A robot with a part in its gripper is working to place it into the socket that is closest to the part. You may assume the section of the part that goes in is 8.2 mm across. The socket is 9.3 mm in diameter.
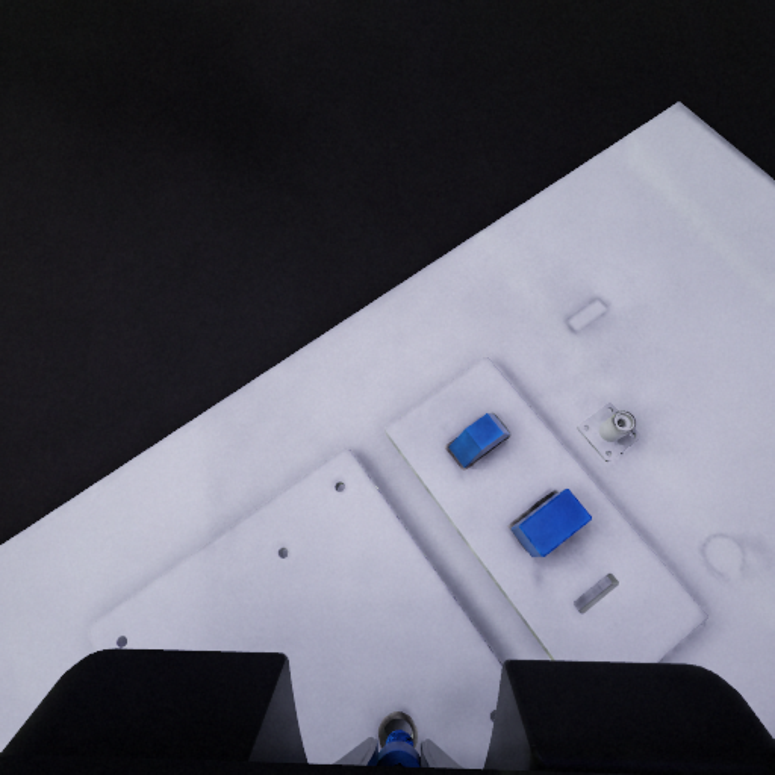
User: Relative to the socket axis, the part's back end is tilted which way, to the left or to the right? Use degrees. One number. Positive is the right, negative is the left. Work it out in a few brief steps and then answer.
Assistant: Leading end at (399,745)
10 mm back along its center line: (398,756)
If it were straight, that would be at (398,757)
The difference has a component of 0.2 px to the right
At about 3.67 px/mm, that's 0.2 / 3.67 = 0.1 mm
Its back end leans asin(0.1 / 10) = 1° that way, so its leading end points to the left
Final answer: 1
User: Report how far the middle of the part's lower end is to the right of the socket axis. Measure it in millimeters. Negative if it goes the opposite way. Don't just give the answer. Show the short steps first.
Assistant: Leading end at (399,745), socket at (398,735)
Gap along the axis ≈ 16.3 mm
Pushed straight in, it lands at (400,729)
Its miss has a component of 2.8 px to the right
Scale that way ≈ 3.14 px/mm
Offset = 2.8 / 3.14 = 0.9 mm
Final answer: 0.9
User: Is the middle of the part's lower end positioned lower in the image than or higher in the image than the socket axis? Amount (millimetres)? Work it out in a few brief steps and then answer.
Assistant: Leading end at (399,745), socket at (398,735)
Gap along the axis ≈ 16.3 mm
Pushed straight in, it lands at (400,729)
Its miss has a component of 5.8 px toward the top of the picture
Scale that way ≈ 3.62 px/mm
Offset = 5.8 / 3.62 = 1.6 mm
Final answer: Higher, 1.6 mm
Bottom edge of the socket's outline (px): (398,752)
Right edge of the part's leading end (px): (413,745)
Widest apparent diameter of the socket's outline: 34 px
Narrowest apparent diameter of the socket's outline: 29 px
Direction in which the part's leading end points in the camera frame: [0.04, 0.33, 0.94]
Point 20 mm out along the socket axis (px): (396,756)
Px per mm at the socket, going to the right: 3.1
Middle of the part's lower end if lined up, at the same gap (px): (396,751)
